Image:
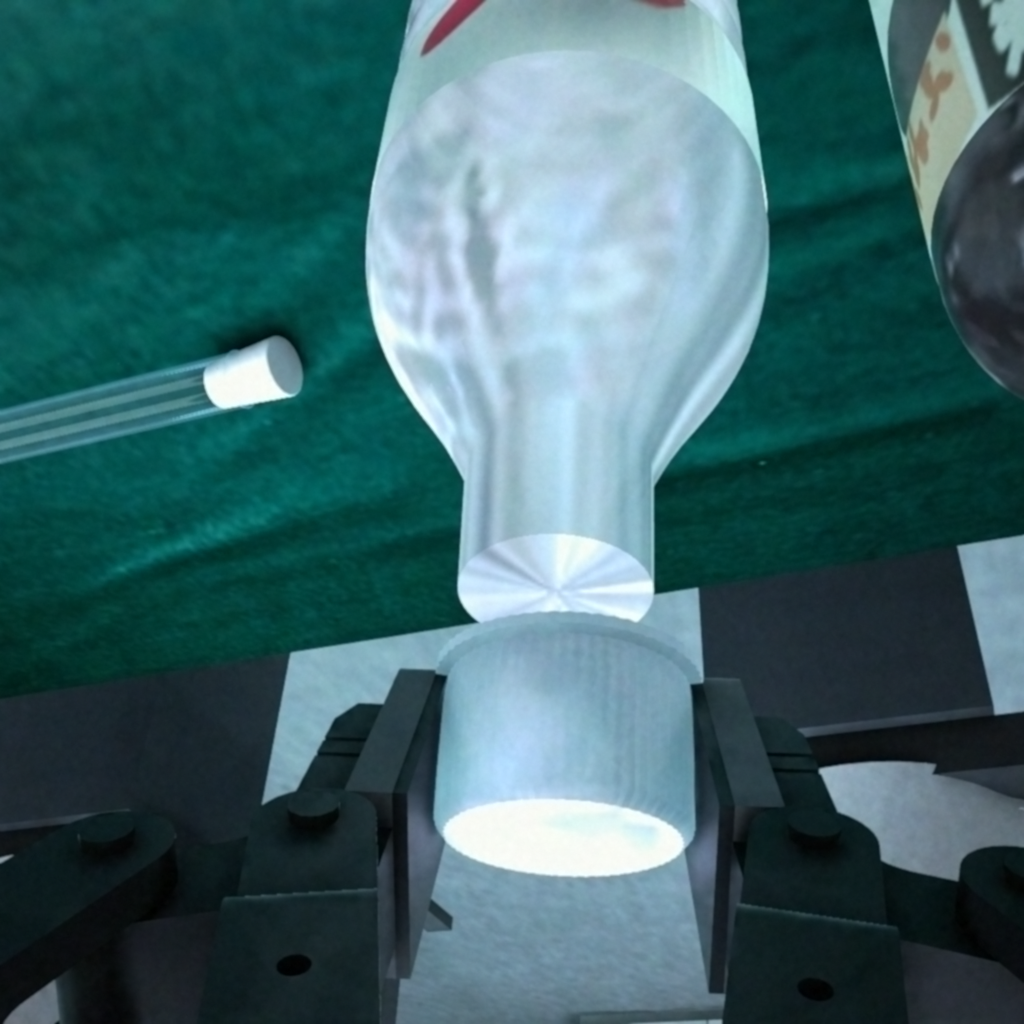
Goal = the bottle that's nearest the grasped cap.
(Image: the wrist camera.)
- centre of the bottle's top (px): (555, 594)
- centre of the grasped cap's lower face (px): (568, 674)
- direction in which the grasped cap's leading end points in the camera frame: [0.06, -0.83, 0.55]
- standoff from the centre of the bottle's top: 9.7 mm
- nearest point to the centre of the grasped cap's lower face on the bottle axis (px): (553, 657)
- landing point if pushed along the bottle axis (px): (570, 611)
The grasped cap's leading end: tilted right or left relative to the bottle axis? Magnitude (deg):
right, 1°
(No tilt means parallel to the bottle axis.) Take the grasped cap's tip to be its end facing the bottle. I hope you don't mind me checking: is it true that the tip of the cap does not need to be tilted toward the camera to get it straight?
Yes
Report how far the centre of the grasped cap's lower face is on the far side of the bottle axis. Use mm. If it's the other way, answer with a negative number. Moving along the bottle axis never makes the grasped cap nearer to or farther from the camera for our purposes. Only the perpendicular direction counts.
4.3
